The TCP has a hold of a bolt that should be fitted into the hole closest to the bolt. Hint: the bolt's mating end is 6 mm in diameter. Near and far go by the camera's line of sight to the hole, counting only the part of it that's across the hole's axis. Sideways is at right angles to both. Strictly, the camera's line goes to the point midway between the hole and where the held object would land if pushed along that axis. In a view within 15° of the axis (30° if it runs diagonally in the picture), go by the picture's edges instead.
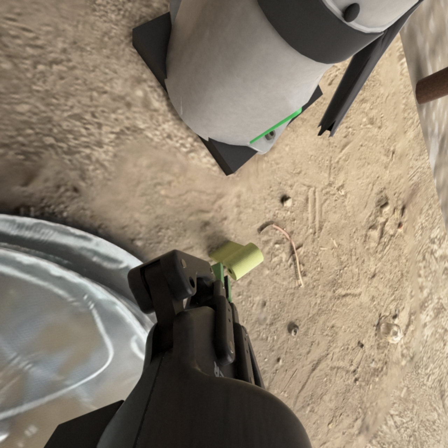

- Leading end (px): (225, 267)
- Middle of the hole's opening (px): (229, 270)
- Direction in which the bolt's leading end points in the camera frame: [0.78, -0.47, 0.41]
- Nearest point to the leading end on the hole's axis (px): (227, 271)
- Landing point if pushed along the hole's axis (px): (227, 266)
